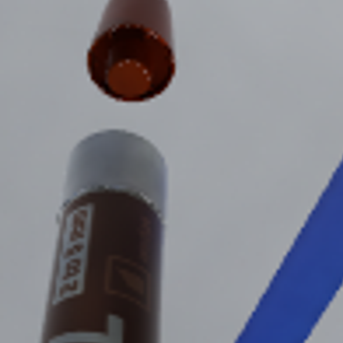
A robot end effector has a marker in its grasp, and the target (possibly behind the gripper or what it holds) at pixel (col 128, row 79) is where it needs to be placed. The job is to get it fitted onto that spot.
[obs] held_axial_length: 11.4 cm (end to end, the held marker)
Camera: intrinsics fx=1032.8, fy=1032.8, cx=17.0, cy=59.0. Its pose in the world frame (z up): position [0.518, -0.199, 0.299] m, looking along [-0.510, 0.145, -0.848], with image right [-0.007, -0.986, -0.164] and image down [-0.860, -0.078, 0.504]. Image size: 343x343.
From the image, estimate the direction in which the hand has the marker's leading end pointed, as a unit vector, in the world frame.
[-0.02, 0.03, -1.00]
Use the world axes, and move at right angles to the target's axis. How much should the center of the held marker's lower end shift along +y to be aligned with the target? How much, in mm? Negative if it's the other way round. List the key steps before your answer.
Move right ≈ 0.0 mm, along [-0.07, -1.00, 0.00]
Move to the far side ≈ 0.1 mm, along [-1.00, 0.07, 0.00]
y: 0.0 × -1.0 + 0.1 × 0.07 = 0.0 mm
So: 0.0
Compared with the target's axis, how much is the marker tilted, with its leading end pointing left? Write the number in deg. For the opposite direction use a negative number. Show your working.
Leading end at [116, 171]
30 mm back along its center line: [105, 286]
If it were straight, that would be at [99, 289]
The difference has a component of 4.9 px right
At about 6.67 px/mm, that's 4.9 / 6.67 = 0.7 mm
Its tail end leans asin(0.7 / 30) = 1° that way, so its leading end points left
So: 1
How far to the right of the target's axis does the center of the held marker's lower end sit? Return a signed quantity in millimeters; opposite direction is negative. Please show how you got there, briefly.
Leading end at [116, 171], target at [128, 79]
Gap along the axis ≈ 31.2 mm
Pushed straight on, it lands at [129, 79]
Its miss has a component of 0.2 px right
Scale that way ≈ 5.0 px/mm
Offset = 0.2 / 5.0 = 0.0 mm
So: 0.0
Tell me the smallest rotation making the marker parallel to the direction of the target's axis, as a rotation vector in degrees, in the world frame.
[-1, -1, 0]
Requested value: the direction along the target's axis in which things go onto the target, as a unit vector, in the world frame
[0.00, 0.00, -1.00]
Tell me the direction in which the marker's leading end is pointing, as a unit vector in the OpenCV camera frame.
[0.14, -0.49, 0.86]
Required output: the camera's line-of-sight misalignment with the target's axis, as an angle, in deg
32°
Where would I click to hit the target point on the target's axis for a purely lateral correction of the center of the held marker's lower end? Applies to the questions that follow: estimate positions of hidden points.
[115, 171]
